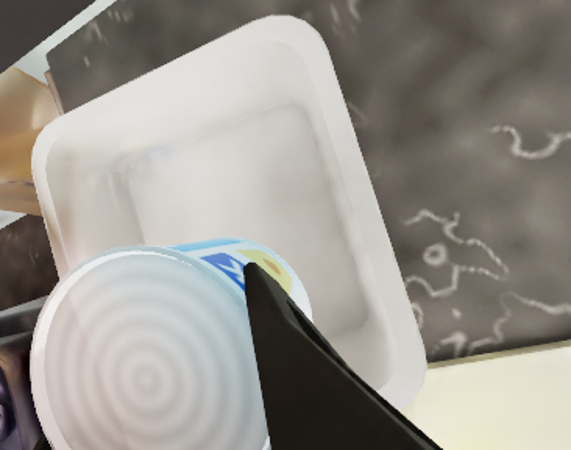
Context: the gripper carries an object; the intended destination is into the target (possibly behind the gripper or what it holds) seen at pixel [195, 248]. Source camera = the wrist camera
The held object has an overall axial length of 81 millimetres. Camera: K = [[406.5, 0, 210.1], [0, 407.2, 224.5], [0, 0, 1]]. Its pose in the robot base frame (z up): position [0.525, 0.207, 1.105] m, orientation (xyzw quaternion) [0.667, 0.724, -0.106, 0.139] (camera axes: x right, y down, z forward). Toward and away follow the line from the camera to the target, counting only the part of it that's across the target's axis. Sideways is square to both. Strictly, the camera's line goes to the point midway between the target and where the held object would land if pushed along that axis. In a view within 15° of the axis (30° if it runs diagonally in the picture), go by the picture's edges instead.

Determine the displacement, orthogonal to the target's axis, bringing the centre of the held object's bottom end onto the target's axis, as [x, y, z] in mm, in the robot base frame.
[-29.3, -19.6, 0.0]

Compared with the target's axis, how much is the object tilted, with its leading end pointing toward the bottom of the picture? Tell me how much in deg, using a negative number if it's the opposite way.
+1.1

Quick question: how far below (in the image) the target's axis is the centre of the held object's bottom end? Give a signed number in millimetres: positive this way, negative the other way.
+35

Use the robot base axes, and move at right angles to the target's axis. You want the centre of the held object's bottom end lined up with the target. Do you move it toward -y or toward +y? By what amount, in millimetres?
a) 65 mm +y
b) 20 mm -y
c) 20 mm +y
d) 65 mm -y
b

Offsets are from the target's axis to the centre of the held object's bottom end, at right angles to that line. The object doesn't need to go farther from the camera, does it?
Yes, it does.

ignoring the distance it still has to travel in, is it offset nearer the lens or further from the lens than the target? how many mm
nearer the lens, 1 mm

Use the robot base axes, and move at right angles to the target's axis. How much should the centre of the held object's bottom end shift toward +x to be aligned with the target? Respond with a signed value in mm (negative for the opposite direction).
-29

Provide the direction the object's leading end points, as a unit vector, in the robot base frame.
[0.03, -0.01, -1.00]

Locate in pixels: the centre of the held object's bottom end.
(228, 318)

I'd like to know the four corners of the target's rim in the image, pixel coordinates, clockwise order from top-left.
(36, 144), (294, 22), (412, 390), (114, 433)

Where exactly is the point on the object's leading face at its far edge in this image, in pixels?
(162, 347)

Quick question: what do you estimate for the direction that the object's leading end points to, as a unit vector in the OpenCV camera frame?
[0.33, 0.00, 0.94]

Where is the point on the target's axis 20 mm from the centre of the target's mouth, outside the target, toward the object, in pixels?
(177, 252)

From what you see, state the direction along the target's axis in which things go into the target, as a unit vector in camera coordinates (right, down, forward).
[0.34, -0.03, 0.94]

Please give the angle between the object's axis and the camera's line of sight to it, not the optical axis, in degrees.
21.2°

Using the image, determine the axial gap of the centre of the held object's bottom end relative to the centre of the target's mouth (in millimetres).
3 mm

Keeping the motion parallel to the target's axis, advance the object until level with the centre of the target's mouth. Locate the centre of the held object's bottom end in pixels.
(230, 316)
